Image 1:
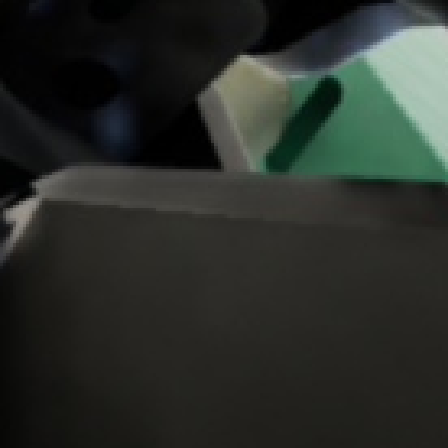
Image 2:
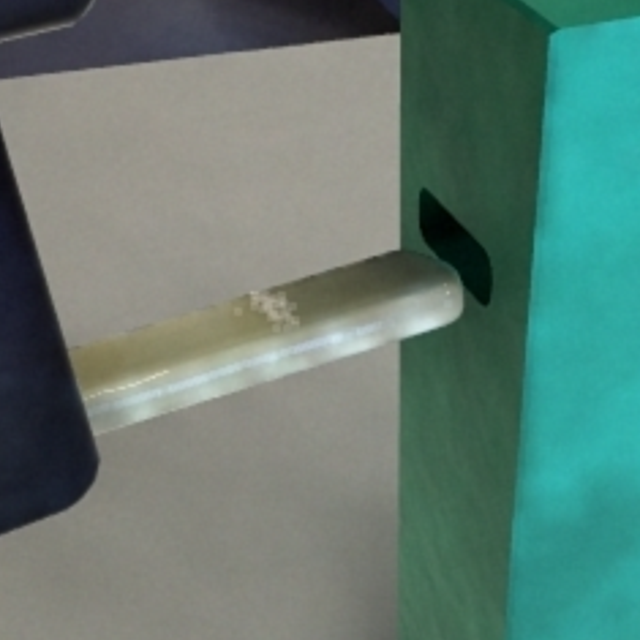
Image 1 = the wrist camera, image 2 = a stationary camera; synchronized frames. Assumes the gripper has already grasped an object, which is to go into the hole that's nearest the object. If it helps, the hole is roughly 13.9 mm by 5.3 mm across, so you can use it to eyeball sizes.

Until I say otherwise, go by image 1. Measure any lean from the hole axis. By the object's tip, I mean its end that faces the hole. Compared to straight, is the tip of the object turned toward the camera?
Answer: Yes
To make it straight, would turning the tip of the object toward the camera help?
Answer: No
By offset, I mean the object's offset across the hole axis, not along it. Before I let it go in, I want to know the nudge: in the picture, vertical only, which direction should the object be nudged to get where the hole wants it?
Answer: Up
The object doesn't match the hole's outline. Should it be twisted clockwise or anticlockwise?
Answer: clockwise
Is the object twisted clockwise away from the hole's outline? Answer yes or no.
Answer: No
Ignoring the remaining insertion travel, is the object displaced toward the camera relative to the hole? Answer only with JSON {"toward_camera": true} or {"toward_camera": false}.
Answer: {"toward_camera": false}
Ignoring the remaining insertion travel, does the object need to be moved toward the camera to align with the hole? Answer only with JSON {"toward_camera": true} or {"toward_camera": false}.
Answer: {"toward_camera": true}
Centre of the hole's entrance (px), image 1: x=303, y=126
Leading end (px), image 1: x=279, y=132
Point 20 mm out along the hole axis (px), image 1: x=169, y=50
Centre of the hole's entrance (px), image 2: x=453, y=246
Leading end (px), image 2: x=452, y=275
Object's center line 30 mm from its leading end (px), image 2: x=95, y=385
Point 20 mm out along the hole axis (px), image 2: x=223, y=296
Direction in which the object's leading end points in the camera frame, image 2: [0.87, -0.33, 0.36]
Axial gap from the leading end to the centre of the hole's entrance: 1 mm
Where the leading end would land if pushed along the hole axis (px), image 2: x=466, y=272
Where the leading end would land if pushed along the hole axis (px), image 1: x=287, y=137
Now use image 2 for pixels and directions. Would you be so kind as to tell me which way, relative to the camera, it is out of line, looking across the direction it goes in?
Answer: Toward the camera
